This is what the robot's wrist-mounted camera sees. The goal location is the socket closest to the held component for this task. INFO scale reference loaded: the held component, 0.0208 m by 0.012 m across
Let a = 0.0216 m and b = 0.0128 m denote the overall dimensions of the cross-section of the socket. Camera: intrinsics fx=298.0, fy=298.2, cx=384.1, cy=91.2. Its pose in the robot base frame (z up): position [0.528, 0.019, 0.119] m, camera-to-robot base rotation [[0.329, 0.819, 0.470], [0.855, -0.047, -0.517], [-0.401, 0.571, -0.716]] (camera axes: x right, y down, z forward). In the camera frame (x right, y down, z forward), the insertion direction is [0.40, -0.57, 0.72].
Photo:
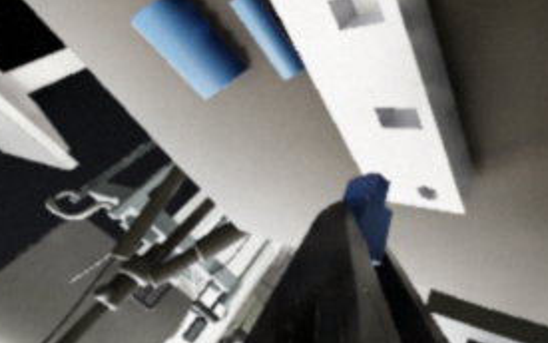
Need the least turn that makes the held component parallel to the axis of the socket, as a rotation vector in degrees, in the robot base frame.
[9, -7, 0]

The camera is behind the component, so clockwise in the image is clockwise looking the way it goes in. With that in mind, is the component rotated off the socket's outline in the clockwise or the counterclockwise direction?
It's rotated off in the counterclockwise direction.

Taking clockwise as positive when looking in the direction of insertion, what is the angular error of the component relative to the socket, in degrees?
-21°

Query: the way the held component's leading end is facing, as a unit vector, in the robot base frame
[-0.12, -0.16, -0.98]

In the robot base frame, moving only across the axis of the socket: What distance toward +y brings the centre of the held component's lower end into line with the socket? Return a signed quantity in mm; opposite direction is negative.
-1.8

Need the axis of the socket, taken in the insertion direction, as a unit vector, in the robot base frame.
[0.00, 0.00, -1.00]

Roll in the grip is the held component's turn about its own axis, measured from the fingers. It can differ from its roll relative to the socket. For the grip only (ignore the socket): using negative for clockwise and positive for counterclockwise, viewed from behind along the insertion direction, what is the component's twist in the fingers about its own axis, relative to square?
7°

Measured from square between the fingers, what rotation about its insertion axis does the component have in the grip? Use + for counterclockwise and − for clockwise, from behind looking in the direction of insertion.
7°

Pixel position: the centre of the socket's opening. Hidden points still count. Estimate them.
(397, 118)

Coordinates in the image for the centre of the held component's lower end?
(367, 181)

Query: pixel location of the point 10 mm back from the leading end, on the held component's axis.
(360, 207)

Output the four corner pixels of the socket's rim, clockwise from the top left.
(373, 107), (415, 106), (423, 129), (382, 128)

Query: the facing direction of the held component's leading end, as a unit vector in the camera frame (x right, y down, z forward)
[0.22, -0.65, 0.73]

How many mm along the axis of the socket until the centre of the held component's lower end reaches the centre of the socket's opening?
35.5 mm

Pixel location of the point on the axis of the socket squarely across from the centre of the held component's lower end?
(362, 179)

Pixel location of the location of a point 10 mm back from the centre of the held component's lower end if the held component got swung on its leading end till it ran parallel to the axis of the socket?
(354, 204)

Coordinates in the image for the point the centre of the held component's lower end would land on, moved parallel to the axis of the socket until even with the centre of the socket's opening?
(402, 120)
